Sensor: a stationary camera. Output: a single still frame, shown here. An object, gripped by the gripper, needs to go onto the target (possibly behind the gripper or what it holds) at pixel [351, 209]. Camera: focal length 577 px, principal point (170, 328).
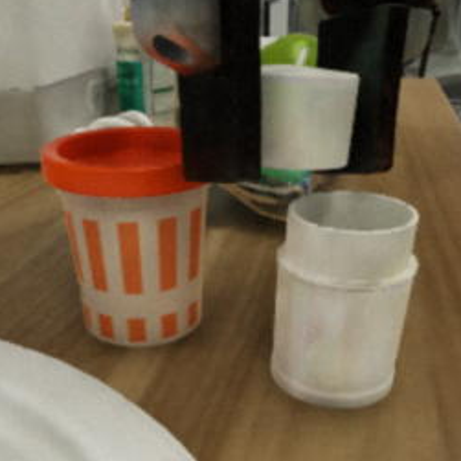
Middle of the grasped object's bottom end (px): (277, 159)
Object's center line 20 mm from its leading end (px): (287, 69)
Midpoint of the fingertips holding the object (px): (289, 182)
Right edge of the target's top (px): (418, 211)
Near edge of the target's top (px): (353, 232)
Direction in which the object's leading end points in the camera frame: [-0.04, 0.91, 0.41]
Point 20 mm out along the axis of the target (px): (362, 120)
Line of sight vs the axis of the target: 71 degrees
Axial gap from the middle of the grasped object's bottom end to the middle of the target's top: 10 mm
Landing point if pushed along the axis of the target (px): (275, 198)
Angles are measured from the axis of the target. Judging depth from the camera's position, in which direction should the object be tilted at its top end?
Toward the camera's position
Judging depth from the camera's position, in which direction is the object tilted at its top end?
Away from the camera's position
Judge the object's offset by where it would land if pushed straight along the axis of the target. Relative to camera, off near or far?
Far
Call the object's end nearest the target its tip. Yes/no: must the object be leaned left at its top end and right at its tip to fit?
yes
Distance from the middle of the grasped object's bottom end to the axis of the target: 19 mm
